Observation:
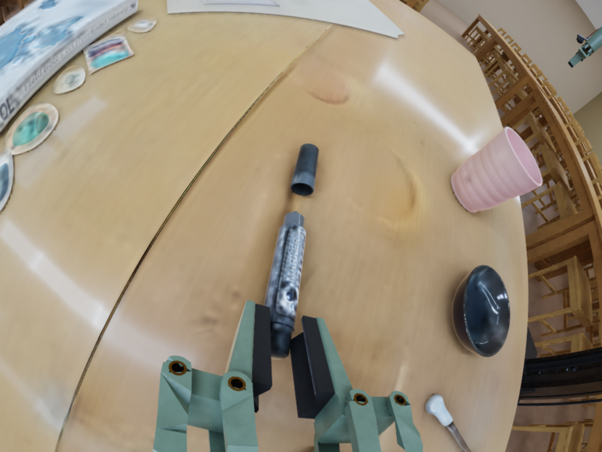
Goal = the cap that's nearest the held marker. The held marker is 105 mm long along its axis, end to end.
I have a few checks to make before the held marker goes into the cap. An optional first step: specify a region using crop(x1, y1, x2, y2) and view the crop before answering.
crop(240, 160, 380, 300)
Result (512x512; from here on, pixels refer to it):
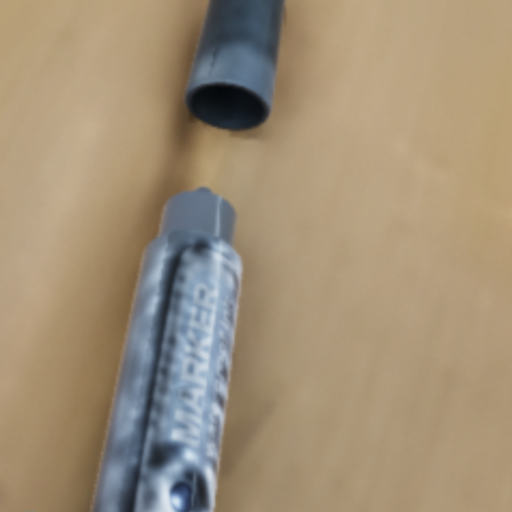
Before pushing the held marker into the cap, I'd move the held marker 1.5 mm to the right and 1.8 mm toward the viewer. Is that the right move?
No. That move goes the wrong way. Swing the held marker's back end 15° away from the viewer, pivoting on its leading end. Move the held marker 1.5 mm to the right and 1.8 mm away from the viewer. Then push it straight in.
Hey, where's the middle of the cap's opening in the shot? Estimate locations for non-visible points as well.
[227, 107]
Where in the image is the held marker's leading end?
[204, 189]
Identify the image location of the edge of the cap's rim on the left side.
[190, 100]
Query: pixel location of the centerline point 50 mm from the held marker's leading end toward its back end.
[169, 401]
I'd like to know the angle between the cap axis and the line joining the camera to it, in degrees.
56°
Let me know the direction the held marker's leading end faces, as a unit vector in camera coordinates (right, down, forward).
[0.10, -0.75, 0.65]
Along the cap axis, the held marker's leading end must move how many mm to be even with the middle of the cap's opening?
21.9 mm
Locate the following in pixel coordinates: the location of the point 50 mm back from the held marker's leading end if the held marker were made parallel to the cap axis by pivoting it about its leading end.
[159, 427]
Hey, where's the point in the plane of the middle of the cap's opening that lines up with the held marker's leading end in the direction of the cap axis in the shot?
[221, 101]
